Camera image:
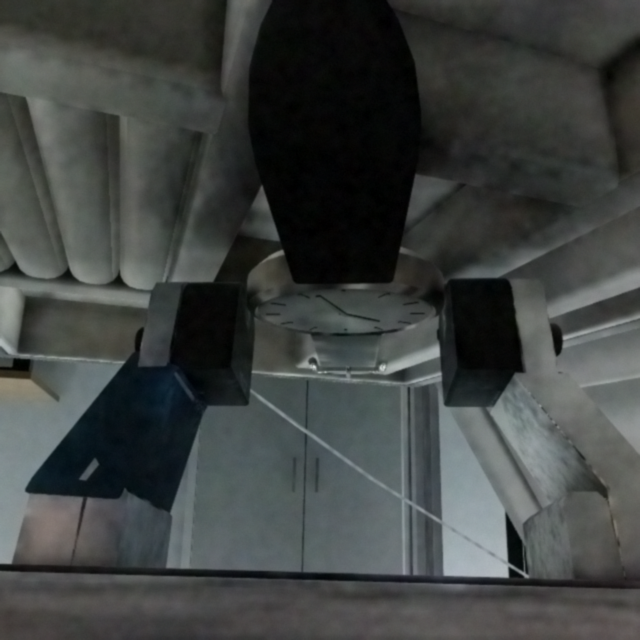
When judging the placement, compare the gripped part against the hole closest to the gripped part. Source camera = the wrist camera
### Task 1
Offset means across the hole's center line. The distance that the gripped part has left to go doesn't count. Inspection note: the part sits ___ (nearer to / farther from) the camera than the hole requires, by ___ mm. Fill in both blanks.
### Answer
Nearer to, 3.6 mm

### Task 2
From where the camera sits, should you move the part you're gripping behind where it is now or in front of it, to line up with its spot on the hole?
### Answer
Behind
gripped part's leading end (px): [344, 273]
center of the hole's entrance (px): [347, 264]
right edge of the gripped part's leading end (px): [439, 272]
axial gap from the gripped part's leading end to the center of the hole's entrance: 2.9 mm
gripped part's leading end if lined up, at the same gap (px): [347, 279]
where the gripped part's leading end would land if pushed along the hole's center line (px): [345, 257]
